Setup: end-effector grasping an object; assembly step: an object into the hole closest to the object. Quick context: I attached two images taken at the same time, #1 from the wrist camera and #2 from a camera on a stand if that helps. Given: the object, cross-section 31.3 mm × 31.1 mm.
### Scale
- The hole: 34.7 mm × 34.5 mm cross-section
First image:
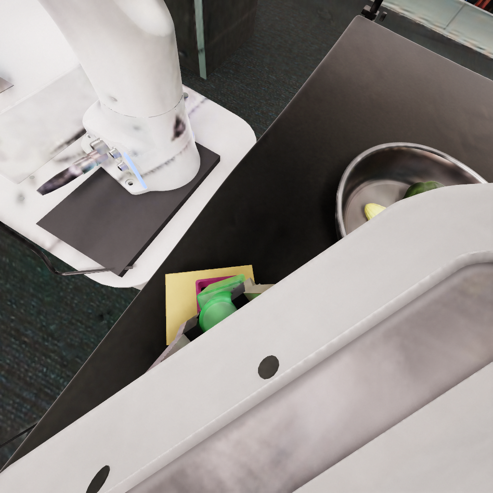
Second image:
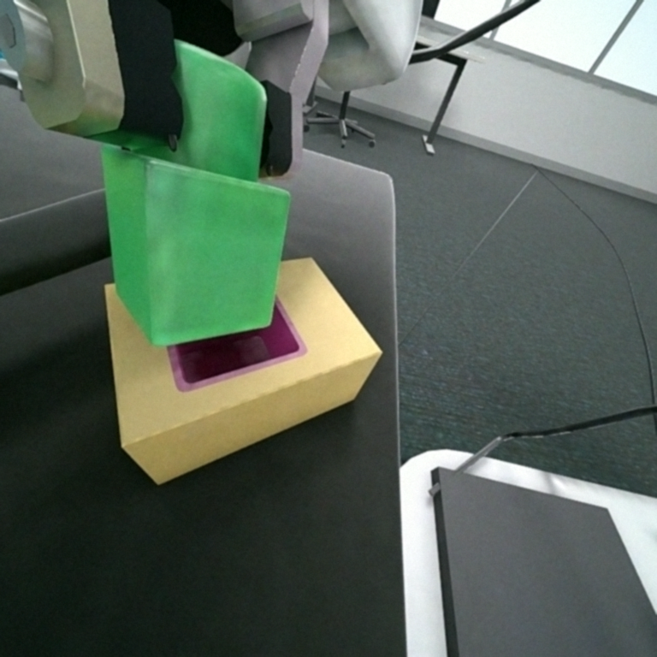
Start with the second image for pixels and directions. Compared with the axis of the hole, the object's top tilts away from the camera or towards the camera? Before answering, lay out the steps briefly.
If it were straight, the object would be seen about 44° from end-on
It's seen about 64° from end-on
Its top leans 64 - 44 = 20° away from the camera, so its leading end points towards the camera
Answer: Away
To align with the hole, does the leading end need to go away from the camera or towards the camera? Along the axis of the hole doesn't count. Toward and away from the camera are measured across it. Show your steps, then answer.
Leading end at x=196, y=311, hole at x=231, y=324
Gap along the axis ≈ 9.0 mm
Pushed straight in, it lands at x=199, y=331
Its miss has a component of 4.2 px towards the camera
Scale that way ≈ 2.39 px/mm
Offset = 4.2 / 2.39 = 1.8 mm
Answer: Away
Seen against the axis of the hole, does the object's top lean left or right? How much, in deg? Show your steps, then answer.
Leading end at x=196, y=311
50 mm back along its center line: x=202, y=94
If it were straight, that would be at x=153, y=84
The difference has a component of 47.4 px right
At about 6.33 px/mm, that's 47.4 / 6.33 = 7.5 mm
Its top leans asin(7.5 / 50) = 9° that way, so its leading end points left
Answer: Right, 9°
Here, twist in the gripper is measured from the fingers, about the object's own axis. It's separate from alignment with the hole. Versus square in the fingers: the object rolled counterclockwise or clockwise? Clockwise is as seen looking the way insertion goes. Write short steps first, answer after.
Across its leading end, its midline runs from x=131, y=319 to x=245, y=305
Square in the fingers, that would run from x=139, y=326 to x=236, y=300
So it's rolled about 16° clockwise
Answer: Clockwise
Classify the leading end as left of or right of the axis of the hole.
Left
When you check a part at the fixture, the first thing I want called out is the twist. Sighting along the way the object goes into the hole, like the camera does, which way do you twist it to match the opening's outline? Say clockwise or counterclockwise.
clockwise
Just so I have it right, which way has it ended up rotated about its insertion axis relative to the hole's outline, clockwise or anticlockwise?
Anticlockwise
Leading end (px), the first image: x=231, y=297
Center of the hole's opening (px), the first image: x=219, y=299
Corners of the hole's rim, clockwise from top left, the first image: x=197, y=282, x=237, y=277, x=242, y=318, x=200, y=324
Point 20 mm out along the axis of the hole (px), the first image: x=220, y=297
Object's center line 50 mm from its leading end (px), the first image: x=222, y=318
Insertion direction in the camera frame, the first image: [-0.13, 0.34, 0.93]
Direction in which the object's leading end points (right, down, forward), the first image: [0.04, 0.01, 1.00]
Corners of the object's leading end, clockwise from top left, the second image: x=114, y=294, x=222, y=287, x=272, y=327, x=152, y=351
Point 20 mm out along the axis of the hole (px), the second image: x=228, y=275
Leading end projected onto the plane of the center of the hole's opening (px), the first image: x=231, y=298
